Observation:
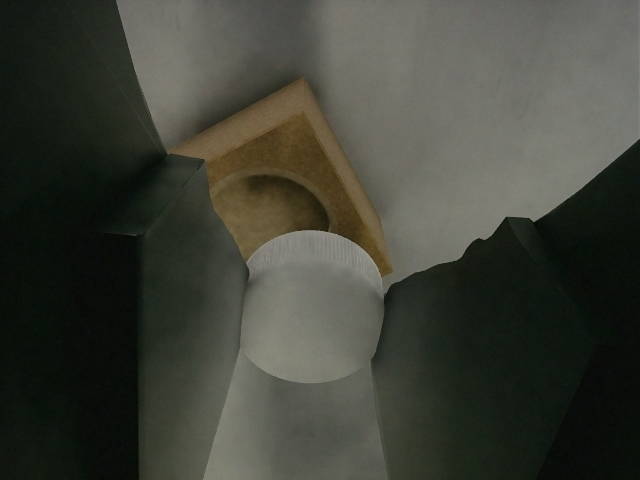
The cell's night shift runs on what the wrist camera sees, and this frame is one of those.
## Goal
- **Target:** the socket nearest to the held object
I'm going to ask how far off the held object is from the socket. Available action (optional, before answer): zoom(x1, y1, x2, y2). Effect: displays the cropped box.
zoom(150, 40, 490, 380)
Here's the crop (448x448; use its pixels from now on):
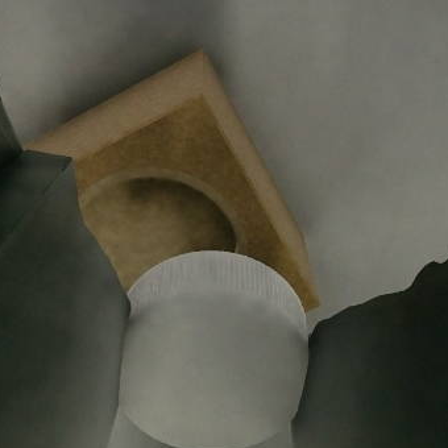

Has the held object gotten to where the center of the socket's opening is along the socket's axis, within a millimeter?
No
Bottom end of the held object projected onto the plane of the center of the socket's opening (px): (211, 265)
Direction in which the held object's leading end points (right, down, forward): [0.00, -0.50, 0.87]
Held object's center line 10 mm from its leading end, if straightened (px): (212, 375)
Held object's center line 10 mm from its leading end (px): (210, 375)
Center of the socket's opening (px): (153, 255)
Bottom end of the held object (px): (211, 332)

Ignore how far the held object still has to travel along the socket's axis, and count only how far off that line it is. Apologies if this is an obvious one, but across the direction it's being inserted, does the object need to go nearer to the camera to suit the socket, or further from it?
nearer

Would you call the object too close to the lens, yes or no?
No

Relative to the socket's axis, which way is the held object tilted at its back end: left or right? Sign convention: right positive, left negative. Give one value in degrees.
-1
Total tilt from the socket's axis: 1°
